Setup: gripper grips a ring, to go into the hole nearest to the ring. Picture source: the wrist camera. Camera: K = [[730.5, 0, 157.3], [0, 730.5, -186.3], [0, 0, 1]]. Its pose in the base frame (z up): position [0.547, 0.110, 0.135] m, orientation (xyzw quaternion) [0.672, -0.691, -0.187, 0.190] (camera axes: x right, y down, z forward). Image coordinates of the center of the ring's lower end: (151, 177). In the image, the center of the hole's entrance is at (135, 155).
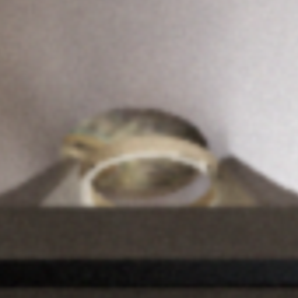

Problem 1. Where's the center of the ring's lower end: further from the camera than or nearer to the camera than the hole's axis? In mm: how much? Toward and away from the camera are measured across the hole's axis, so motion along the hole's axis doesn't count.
Further, 5.0 mm

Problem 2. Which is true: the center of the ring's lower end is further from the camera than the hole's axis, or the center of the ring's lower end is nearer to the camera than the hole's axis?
Further

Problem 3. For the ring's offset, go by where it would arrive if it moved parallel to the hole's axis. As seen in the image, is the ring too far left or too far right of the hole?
Too far right

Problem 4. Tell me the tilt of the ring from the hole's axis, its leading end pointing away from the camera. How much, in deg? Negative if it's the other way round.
-3

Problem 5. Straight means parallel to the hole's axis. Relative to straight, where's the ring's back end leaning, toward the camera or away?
It's leaning away from the camera.

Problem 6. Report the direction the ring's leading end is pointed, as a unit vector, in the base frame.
[0.06, -0.01, -1.00]

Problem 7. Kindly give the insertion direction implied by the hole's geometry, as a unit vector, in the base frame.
[0.00, 0.00, -1.00]

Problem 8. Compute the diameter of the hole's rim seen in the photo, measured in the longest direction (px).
148 px

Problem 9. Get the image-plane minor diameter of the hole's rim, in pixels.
91 px

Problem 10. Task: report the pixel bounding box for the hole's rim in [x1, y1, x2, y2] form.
[60, 107, 208, 199]

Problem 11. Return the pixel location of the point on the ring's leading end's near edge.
(151, 135)

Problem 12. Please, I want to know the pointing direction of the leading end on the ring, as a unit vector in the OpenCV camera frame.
[0.00, -0.56, 0.83]

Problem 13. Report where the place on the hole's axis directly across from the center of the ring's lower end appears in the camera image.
(134, 163)

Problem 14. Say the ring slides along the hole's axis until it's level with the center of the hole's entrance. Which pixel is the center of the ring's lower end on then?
(151, 170)
